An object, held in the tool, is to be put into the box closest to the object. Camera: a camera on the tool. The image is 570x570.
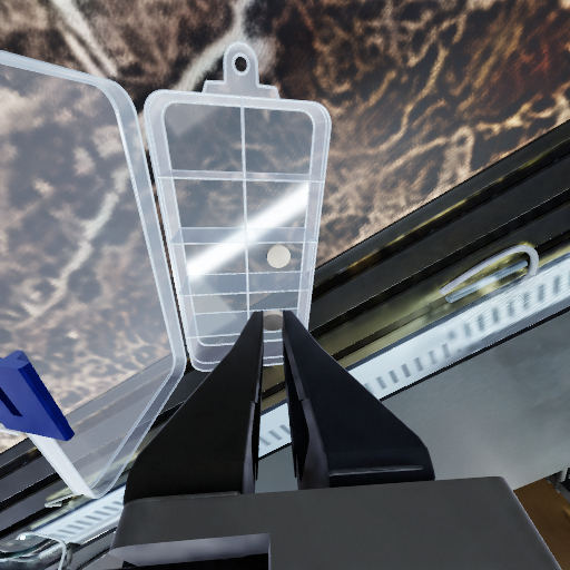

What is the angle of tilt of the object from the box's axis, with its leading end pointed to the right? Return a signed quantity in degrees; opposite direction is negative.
7
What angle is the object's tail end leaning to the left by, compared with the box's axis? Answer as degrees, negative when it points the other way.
7
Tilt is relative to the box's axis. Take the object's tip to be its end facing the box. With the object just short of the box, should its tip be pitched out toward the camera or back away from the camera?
Back away from the camera
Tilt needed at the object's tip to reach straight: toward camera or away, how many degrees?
Away, 11°
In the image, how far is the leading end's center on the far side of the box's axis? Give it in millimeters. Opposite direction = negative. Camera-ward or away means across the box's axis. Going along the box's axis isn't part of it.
-3
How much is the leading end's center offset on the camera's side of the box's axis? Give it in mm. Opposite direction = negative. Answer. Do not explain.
3
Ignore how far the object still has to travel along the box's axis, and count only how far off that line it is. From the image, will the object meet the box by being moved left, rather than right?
No
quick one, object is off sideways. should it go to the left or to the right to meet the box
to the right
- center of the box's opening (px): [279, 312]
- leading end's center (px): [272, 316]
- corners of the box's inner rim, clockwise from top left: [249, 293], [310, 290], [306, 328], [250, 332]
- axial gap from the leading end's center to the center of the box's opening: 6 mm
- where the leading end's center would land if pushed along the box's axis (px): [271, 309]
